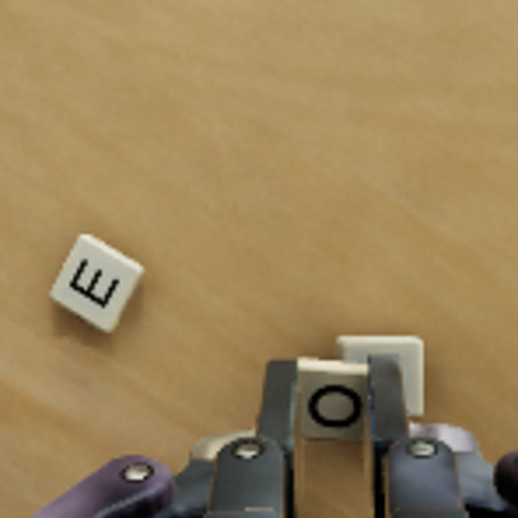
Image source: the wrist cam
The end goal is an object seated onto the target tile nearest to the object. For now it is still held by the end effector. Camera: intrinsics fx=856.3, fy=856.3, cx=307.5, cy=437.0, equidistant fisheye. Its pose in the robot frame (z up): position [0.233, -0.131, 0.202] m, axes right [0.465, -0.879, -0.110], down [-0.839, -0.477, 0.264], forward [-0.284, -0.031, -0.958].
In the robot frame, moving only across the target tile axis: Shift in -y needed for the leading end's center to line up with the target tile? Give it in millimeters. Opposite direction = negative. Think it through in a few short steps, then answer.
Move right ≈ 10.2 mm, along [0.47, -0.88, 0.00]
Move down in the image ≈ -2.8 mm, along [-0.88, -0.47, 0.00]
y: 10.2 × -0.88 + -2.8 × -0.47 = -7.7 mm
=> 7.7
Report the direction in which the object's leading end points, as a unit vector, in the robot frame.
[0.21, 0.20, -0.96]
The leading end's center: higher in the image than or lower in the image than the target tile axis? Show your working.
Leading end at [335, 397], target tile at [382, 379]
Gap along the axis ≈ 7.8 mm
Pushed straight on, it lands at [337, 390]
Its miss has a component of 11.7 px down in the image
Scale that way ≈ 4.24 px/mm
Offset = 11.7 / 4.24 = 2.8 mm
=> lower
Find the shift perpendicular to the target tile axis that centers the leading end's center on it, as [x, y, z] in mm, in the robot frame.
[7.2, -7.8, 0.0]
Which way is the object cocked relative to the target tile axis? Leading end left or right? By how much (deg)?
Unclear from this view: somewhere between 17° left and 29° right. I'd look again from closer, or from another side.
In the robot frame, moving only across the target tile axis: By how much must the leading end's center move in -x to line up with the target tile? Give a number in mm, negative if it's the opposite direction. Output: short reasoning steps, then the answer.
Move right ≈ 10.2 mm, along [0.47, -0.88, 0.00]
Move down in the image ≈ -2.8 mm, along [-0.88, -0.47, 0.00]
x: 10.2 × 0.47 + -2.8 × -0.88 = 7.3 mm
=> -7.3
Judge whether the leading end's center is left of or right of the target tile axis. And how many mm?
10.2 mm left
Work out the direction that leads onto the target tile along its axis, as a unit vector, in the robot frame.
[0.00, 0.00, -1.00]
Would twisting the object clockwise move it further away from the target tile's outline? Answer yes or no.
Yes
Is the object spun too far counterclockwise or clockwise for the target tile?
Clockwise
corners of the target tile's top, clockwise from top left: [340, 339], [423, 339], [422, 419], [342, 419]
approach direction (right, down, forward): [0.11, -0.26, 0.96]
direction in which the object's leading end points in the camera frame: [0.02, -0.53, 0.85]
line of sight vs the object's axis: 29°
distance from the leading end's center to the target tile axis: 10.6 mm
